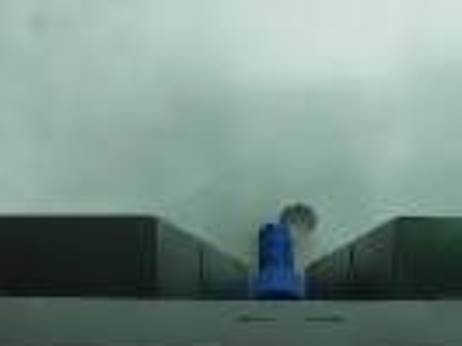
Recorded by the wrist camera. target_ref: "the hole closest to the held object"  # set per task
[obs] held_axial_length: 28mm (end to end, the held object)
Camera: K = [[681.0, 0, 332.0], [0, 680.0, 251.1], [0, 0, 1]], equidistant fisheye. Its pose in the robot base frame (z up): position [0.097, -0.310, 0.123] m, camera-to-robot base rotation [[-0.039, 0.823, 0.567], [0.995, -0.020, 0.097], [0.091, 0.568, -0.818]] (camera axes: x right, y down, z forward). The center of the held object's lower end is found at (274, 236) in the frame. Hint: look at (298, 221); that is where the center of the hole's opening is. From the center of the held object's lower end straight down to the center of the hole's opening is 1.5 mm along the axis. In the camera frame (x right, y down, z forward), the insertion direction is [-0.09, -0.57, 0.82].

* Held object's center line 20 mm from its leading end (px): (276, 289)
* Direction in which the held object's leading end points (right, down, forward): [-0.09, -0.58, 0.81]
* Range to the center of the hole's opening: 16.1 cm
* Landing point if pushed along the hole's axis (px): (274, 233)
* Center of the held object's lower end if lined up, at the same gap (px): (298, 224)
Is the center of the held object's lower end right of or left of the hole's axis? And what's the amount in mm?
Left, 5.8 mm
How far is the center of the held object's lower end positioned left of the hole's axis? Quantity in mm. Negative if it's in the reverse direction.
5.8
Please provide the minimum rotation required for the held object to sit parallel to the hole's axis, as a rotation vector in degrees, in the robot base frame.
[0, -1, 0]
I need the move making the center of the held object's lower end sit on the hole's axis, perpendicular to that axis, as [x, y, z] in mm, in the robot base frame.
[-3.2, 5.6, 0.0]
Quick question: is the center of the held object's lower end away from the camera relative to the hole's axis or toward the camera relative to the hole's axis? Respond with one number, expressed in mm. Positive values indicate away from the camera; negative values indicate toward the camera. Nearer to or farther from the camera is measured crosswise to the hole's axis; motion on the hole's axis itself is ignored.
2.9
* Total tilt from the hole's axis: 1°
